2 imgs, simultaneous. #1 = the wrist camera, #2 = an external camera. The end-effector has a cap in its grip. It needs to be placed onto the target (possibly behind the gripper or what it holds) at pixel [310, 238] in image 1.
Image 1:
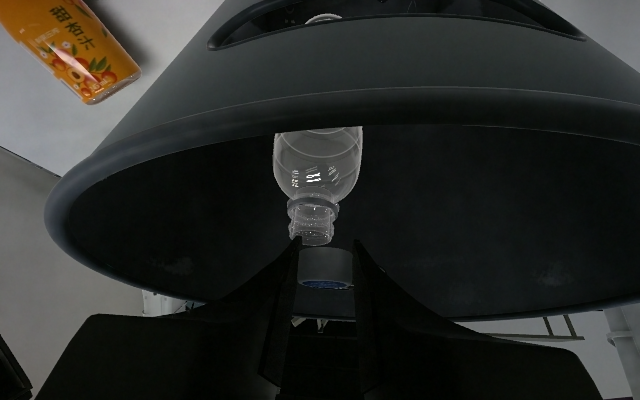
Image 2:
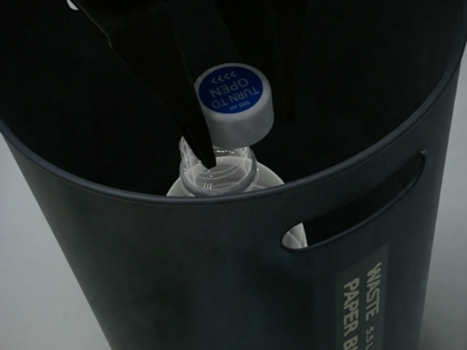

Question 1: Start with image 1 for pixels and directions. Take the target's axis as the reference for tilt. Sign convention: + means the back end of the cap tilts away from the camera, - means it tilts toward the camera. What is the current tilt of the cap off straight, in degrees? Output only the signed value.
+3.9
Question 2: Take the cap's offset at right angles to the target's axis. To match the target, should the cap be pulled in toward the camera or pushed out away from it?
Pulled in
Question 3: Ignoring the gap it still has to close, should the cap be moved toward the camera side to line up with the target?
Yes
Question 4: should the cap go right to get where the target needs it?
no
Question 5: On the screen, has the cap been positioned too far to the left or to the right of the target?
It has been positioned too far to the right.
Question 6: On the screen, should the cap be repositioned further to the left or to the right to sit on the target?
It should be repositioned further to the left.
